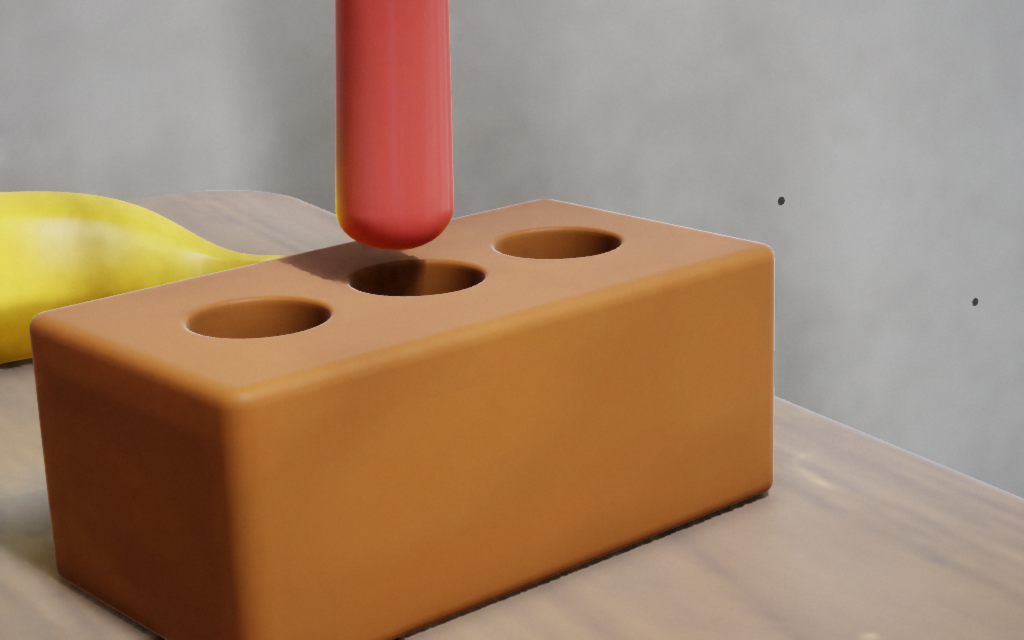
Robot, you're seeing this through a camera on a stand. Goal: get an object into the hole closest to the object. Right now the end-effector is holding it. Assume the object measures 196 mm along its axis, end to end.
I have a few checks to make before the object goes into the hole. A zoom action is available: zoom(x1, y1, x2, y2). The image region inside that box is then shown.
zoom(230, 0, 670, 440)
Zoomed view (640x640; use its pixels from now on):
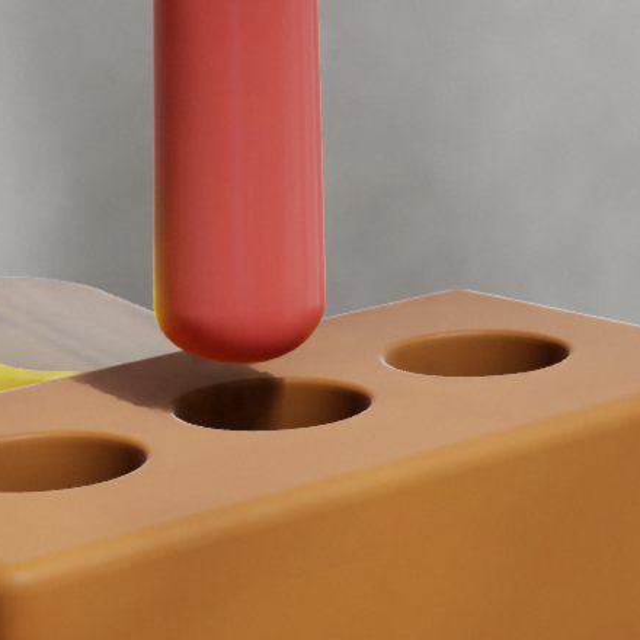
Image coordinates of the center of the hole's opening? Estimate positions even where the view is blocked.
(272, 404)
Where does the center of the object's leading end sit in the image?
(240, 362)
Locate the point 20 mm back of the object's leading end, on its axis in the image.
(231, 162)
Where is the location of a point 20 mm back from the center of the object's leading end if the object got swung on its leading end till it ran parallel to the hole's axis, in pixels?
(231, 165)
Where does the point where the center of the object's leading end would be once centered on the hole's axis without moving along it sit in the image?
(270, 362)
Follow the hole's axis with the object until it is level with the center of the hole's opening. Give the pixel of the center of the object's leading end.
(242, 403)
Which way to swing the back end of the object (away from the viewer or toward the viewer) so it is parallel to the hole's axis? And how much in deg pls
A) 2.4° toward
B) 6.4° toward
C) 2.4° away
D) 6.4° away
B
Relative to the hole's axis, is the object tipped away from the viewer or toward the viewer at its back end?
away
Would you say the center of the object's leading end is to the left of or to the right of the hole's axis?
left
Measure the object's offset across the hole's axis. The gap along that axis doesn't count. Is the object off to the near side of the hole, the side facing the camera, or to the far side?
far
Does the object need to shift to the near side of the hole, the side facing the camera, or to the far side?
near
